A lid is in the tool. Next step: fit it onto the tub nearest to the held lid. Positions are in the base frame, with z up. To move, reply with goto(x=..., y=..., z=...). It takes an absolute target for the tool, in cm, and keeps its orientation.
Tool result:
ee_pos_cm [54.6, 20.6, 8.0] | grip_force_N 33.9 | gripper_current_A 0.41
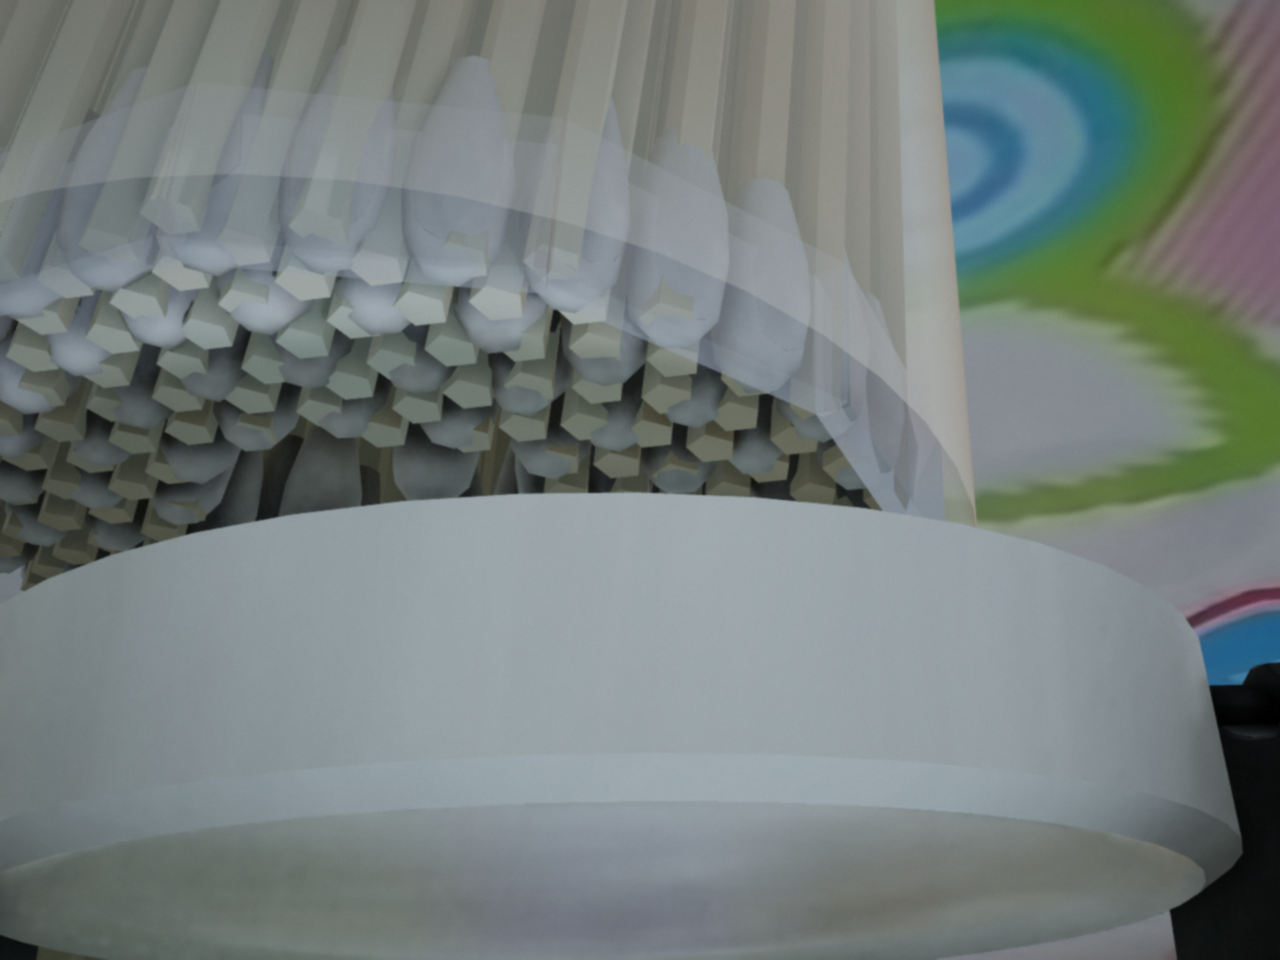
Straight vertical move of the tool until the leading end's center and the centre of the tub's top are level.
goto(x=54.6, y=20.6, z=7.4)
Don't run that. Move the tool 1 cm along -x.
goto(x=53.6, y=20.6, z=8.0)
